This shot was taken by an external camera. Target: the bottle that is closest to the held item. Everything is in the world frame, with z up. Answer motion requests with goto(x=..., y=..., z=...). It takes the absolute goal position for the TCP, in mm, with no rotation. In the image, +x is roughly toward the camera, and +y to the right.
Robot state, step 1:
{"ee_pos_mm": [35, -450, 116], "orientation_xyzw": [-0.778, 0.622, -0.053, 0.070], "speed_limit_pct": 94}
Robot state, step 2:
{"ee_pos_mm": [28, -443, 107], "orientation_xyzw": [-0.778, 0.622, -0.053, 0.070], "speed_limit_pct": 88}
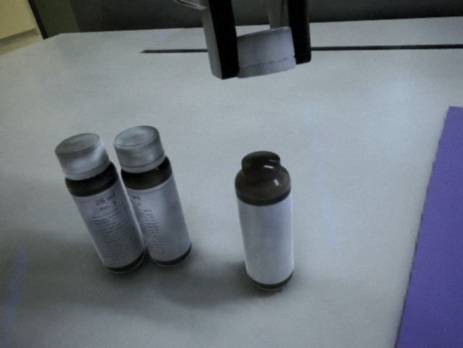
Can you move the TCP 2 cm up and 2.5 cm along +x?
goto(x=53, y=-443, z=127)

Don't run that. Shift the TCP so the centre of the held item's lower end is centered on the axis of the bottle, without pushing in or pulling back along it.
goto(x=29, y=-448, z=107)
